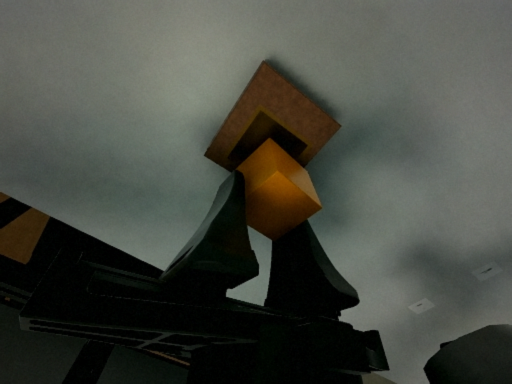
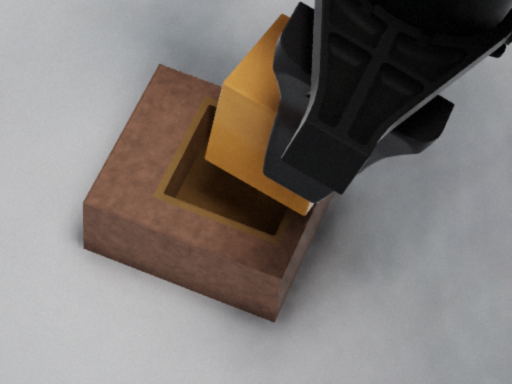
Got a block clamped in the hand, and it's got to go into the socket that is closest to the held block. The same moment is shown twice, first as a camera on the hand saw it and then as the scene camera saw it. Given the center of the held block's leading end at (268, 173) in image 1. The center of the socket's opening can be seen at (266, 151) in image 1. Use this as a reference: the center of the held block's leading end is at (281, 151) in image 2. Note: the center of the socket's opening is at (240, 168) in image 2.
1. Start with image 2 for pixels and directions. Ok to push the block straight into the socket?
Not yet. Swing the block's tail end 6° left and 6° to the near side, pivoting on its leading end. Roll it 9° counterclockwise, as seen from its tail end. Move the block 0.0132 m left and 0.0063 m to the near side. Then slide it straight in.
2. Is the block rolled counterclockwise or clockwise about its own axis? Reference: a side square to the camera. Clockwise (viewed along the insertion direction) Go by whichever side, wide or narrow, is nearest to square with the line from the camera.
clockwise
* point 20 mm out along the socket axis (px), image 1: (268, 163)
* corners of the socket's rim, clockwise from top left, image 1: (260, 109), (308, 145), (272, 187), (226, 158)
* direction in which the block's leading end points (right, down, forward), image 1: [-0.06, -0.62, 0.78]
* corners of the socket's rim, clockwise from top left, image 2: (209, 104), (317, 144), (274, 236), (162, 193)
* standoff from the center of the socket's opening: 0.0042 m
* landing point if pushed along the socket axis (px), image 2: (280, 158)
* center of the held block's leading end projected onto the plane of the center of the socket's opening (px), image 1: (268, 170)
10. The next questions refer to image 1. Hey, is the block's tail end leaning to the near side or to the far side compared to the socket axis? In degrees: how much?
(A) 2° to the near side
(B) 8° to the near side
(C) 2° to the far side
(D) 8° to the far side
D
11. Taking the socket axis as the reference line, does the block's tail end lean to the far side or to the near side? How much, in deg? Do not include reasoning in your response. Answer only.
8° to the far side
